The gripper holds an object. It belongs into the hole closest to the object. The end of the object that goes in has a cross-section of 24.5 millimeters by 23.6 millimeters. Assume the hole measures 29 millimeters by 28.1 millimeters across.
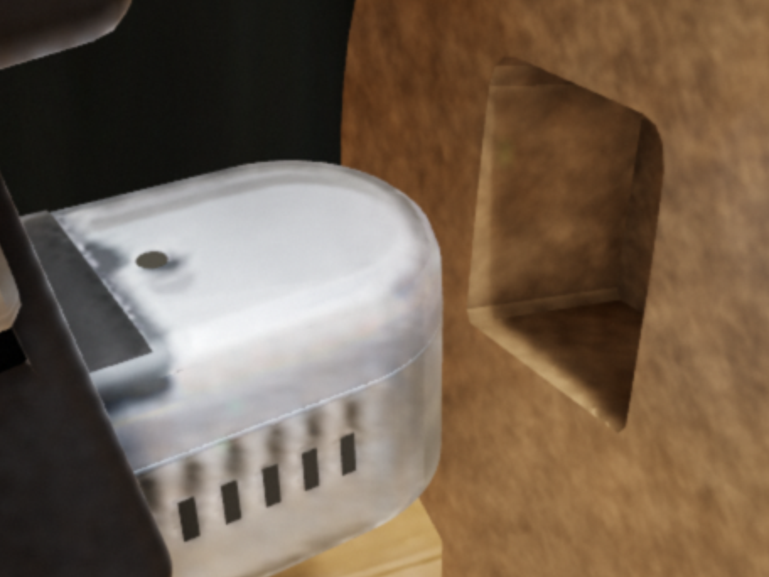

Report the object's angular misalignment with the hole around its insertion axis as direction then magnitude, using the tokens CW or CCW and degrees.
CW 10
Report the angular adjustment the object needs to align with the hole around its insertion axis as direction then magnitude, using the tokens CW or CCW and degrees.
CCW 10
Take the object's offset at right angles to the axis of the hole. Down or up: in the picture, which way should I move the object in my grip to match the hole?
up
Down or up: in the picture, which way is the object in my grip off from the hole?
down
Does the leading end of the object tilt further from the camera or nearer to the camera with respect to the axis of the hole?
Nearer
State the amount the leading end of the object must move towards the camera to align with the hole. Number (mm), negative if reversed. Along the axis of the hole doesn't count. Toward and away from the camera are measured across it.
2
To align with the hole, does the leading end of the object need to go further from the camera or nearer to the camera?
Nearer
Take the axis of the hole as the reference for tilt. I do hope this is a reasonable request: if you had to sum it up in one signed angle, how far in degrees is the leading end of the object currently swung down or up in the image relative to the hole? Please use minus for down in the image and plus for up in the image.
+10°
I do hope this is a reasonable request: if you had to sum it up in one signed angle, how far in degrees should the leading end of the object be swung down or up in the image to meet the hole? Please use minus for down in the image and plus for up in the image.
-10°
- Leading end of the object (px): [422, 307]
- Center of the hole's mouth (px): [555, 235]
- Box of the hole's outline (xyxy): [465, 46, 673, 438]
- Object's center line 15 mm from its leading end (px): [259, 363]
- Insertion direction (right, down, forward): [0.76, -0.14, 0.64]
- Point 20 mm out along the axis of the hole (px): [358, 257]
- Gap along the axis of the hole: 14 mm
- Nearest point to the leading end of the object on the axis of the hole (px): [425, 250]
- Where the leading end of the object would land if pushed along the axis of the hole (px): [550, 289]
